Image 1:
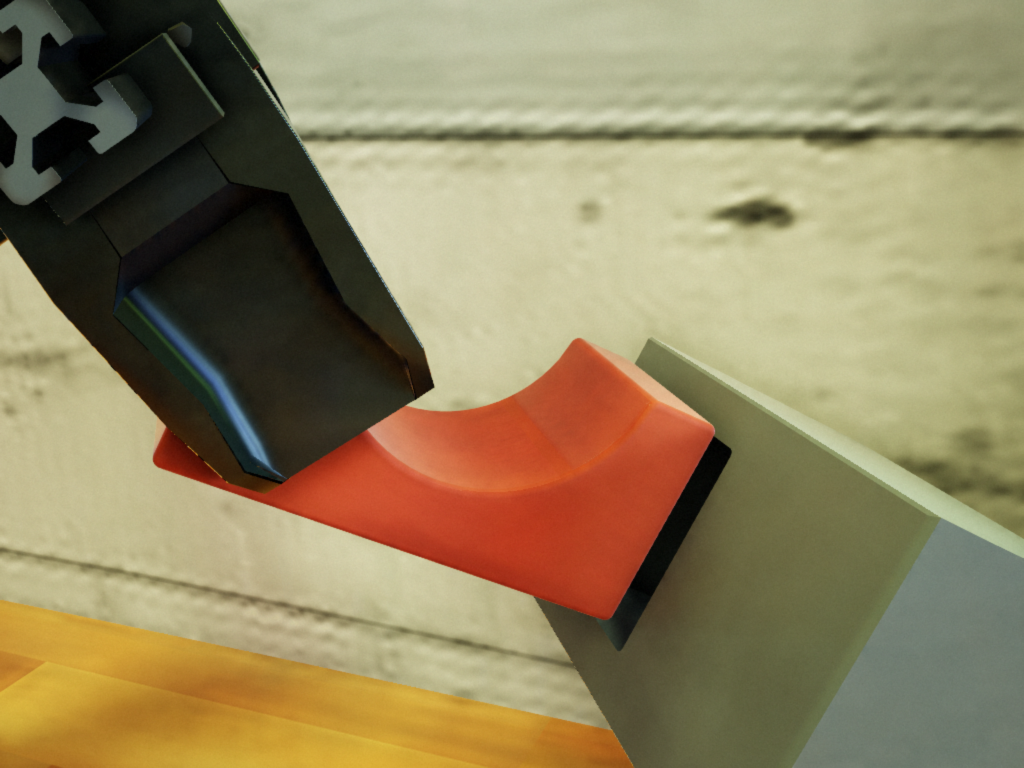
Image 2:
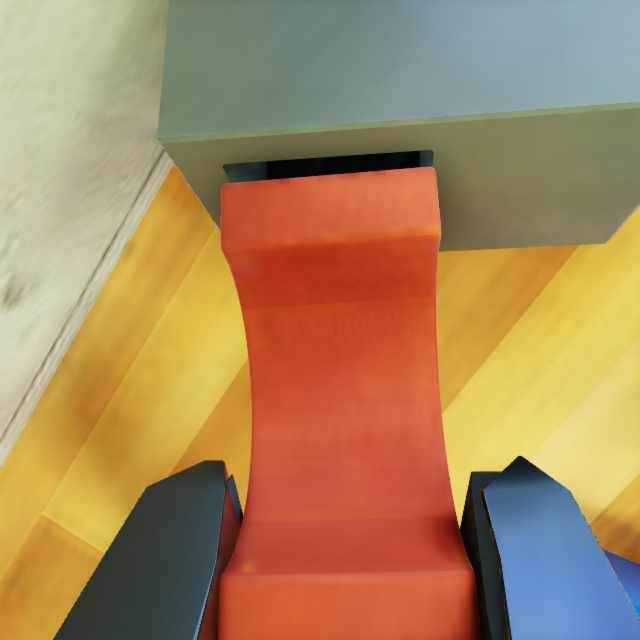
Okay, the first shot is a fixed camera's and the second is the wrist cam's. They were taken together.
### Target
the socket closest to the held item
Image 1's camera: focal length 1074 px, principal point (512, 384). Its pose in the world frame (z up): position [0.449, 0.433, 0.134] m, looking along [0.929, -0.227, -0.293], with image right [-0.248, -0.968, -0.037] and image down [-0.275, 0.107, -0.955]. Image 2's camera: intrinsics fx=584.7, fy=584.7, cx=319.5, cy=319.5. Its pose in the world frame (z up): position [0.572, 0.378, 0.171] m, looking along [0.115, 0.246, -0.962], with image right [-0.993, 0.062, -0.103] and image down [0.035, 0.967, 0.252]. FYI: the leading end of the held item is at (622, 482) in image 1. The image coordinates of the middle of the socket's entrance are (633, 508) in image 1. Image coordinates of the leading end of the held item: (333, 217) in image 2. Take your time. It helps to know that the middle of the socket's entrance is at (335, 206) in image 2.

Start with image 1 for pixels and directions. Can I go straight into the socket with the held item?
No. Shift the held item 3 mm toward the bottom of the picture. Then guide it straight in.
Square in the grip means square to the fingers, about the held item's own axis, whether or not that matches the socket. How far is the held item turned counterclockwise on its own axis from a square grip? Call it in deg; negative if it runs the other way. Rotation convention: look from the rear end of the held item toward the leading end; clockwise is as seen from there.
0.8
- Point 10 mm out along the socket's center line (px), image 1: (574, 482)
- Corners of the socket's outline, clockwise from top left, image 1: (644, 384), (733, 450), (619, 654), (552, 554)
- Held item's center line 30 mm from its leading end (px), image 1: (433, 403)
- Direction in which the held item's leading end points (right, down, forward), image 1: [0.85, 0.37, 0.37]
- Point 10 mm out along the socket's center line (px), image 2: (336, 262)
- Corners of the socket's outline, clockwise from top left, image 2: (221, 164), (434, 149), (424, 238), (265, 246)
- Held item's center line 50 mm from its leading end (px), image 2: (349, 550)
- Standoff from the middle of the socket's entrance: 3 mm
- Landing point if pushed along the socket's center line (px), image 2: (333, 198)
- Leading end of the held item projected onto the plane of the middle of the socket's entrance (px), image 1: (642, 491)
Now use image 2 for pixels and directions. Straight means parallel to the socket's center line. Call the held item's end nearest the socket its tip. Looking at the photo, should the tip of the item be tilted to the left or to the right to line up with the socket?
To the right.
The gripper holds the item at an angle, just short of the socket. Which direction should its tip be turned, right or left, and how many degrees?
Right, 2.0 degrees
